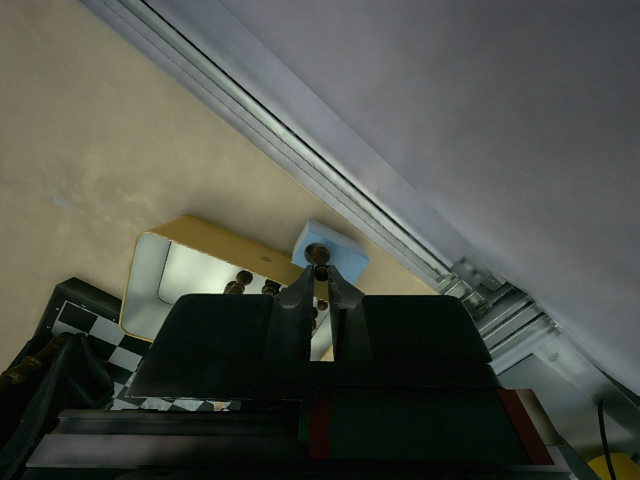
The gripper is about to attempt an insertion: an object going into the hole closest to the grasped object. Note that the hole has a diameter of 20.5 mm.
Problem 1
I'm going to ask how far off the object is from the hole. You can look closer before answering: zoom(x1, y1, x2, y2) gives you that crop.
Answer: zoom(270, 210, 370, 310)
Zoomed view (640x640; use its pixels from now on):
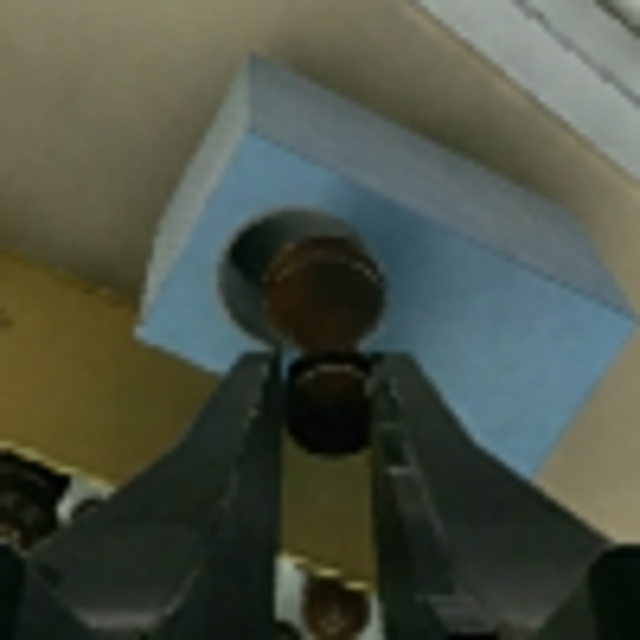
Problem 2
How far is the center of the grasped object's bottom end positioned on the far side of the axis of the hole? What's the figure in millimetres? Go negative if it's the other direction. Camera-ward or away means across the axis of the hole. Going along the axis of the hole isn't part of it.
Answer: -2.0
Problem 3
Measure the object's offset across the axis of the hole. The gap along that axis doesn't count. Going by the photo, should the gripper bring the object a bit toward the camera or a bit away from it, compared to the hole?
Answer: A bit away from the camera, 2.0 mm.
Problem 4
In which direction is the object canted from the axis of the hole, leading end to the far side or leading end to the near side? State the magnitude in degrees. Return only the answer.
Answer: Near side, 18°
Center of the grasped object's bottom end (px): x=324, y=275
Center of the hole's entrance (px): x=294, y=281
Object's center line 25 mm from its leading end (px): x=334, y=422
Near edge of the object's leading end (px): x=321, y=231
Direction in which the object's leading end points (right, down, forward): [-0.05, -0.63, 0.77]
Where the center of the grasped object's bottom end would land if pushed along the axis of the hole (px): x=323, y=265
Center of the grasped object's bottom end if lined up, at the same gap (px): x=294, y=292
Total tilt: 18°
